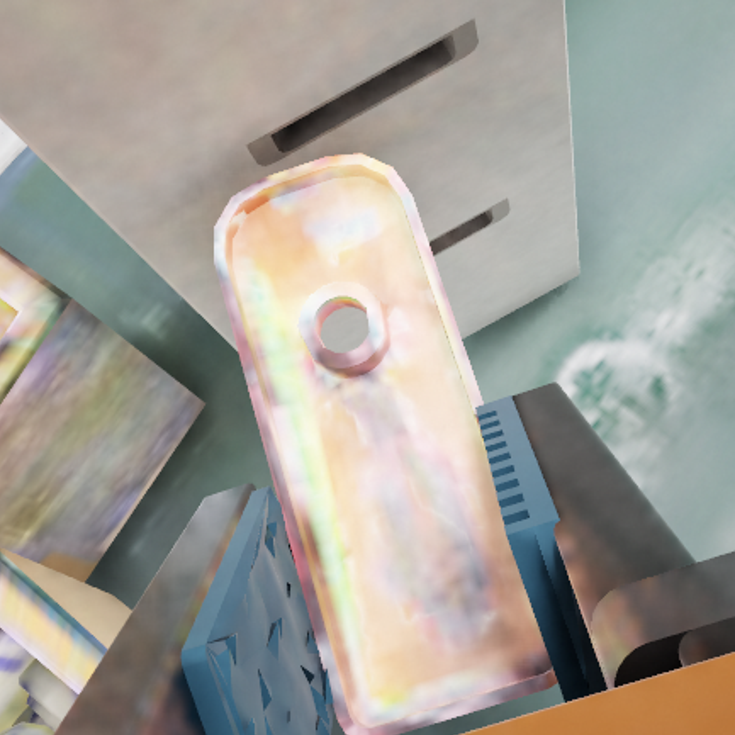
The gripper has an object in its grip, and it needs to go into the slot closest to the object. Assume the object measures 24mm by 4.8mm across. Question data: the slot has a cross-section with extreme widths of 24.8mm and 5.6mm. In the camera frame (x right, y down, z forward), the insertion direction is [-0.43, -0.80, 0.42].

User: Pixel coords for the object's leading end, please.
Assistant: x=297, y=175

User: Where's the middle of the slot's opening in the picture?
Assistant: x=365, y=96

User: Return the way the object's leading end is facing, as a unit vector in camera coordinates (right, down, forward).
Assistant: [-0.27, -0.89, 0.35]

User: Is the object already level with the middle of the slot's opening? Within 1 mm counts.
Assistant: No

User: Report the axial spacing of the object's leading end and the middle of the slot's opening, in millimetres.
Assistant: 5.6

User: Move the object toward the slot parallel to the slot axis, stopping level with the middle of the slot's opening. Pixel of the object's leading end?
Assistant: x=278, y=139

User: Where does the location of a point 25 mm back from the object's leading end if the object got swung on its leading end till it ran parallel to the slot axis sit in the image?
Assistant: x=393, y=350

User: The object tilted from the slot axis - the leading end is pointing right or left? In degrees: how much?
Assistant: 11° right

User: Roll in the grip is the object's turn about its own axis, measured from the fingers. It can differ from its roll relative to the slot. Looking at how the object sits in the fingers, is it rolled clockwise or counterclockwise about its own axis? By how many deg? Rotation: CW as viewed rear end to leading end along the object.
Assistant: 3° clockwise

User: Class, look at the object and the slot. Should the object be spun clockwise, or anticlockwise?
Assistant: anticlockwise

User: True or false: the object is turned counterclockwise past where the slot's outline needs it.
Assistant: False

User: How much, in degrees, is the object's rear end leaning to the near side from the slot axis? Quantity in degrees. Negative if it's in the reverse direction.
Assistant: -3
